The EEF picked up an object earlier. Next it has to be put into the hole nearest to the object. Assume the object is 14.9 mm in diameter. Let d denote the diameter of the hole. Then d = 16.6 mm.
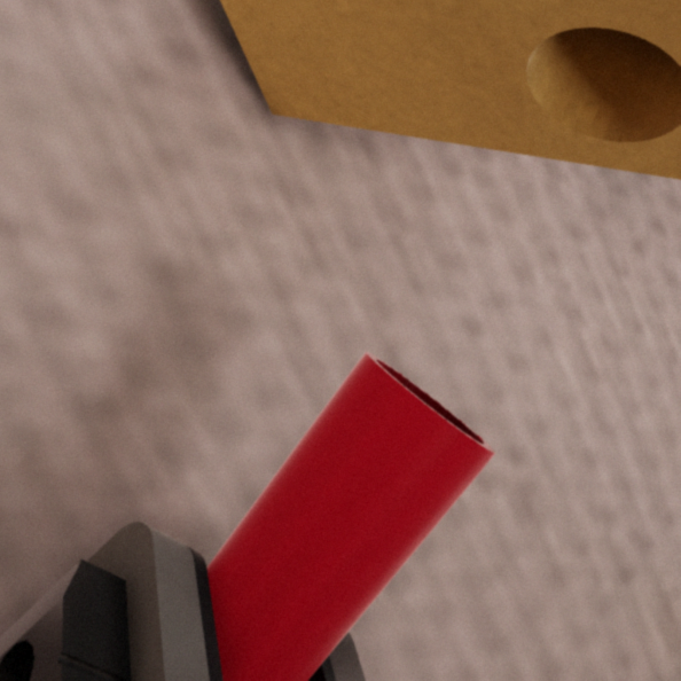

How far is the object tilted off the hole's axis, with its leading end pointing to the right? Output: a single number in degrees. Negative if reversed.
14
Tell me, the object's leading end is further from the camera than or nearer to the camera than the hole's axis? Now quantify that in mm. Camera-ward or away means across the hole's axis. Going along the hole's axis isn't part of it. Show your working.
Leading end at [429, 400], hole at [605, 87]
Gap along the axis ≈ 37.0 mm
Pushed straight in, it lands at [556, 112]
Its miss has a component of 39.8 px further from the camera
Scale that way ≈ 6.2 px/mm
Offset = 39.8 / 6.2 = 6.4 mm
So: further, 6.4 mm
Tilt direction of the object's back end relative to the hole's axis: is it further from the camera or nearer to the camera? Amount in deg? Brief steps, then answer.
If it were straight, the object would be seen about 69° from end-on
It's seen about 93° from end-on
Its back end leans 93 - 69 = 24° further from the camera, so its leading end points nearer to the camera
So: further, 24°
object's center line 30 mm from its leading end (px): [237, 647]
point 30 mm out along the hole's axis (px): [505, 328]
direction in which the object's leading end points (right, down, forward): [0.60, -0.80, -0.05]
